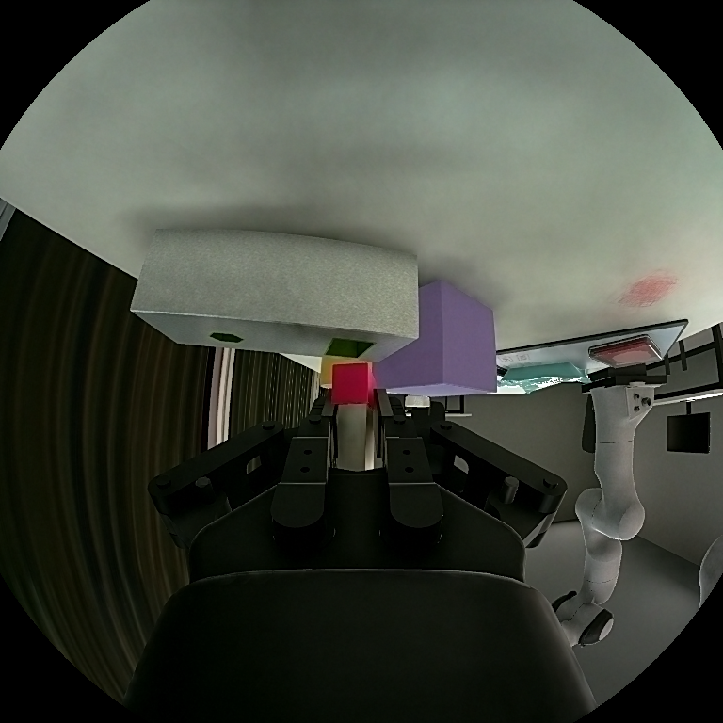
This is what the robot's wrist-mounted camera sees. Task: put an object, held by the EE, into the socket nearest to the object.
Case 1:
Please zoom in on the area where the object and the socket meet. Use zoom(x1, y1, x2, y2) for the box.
zoom(220, 280, 470, 530)
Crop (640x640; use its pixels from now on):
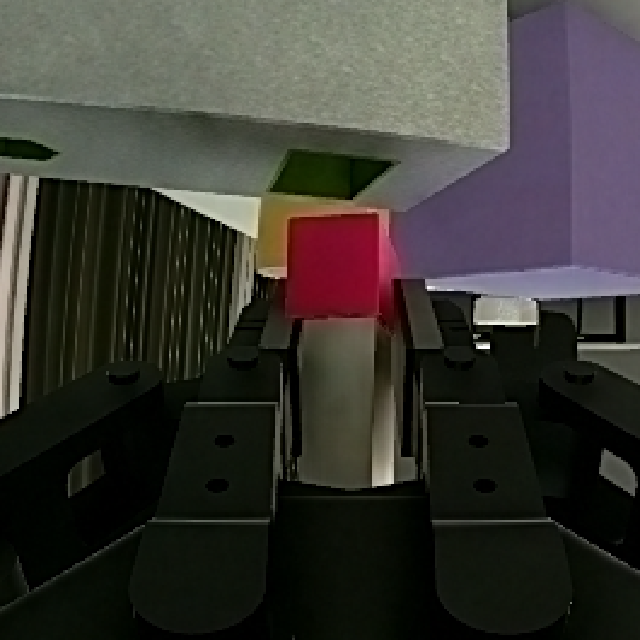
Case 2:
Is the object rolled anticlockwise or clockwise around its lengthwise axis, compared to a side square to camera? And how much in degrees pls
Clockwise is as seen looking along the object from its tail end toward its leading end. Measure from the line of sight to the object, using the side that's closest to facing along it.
10 degrees anticlockwise
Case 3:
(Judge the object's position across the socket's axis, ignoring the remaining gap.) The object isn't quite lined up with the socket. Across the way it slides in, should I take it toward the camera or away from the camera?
away
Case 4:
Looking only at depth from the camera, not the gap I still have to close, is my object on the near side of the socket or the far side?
It's on the near side.
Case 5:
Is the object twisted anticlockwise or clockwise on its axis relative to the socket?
Anticlockwise
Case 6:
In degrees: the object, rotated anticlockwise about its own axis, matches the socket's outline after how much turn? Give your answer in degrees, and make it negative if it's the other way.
-23
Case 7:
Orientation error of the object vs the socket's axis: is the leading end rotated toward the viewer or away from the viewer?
Away
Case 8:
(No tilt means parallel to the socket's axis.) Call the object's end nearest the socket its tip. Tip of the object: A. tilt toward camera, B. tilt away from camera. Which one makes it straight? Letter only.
A
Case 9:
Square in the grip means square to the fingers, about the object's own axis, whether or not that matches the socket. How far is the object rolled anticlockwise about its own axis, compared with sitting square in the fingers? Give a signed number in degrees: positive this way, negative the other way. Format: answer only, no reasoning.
10
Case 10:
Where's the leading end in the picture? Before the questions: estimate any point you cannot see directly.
[349, 242]
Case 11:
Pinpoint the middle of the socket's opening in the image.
[325, 178]
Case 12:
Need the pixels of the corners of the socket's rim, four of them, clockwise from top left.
[292, 151], [395, 162], [351, 200], [269, 192]
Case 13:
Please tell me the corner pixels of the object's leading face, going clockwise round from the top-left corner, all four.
[287, 217], [378, 211], [400, 263], [327, 267]
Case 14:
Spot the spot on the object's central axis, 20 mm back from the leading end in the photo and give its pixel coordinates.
[349, 336]
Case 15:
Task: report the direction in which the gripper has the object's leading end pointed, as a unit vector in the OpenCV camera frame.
[-0.01, -0.94, 0.33]
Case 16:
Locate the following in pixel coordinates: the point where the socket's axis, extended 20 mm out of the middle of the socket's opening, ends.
[320, 264]
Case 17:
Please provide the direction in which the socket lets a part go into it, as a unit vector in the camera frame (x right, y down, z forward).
[0.05, -0.98, 0.19]
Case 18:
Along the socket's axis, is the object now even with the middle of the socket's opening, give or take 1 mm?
No
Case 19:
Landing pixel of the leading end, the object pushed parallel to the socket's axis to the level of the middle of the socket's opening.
[353, 168]
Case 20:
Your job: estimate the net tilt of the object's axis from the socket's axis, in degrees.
9
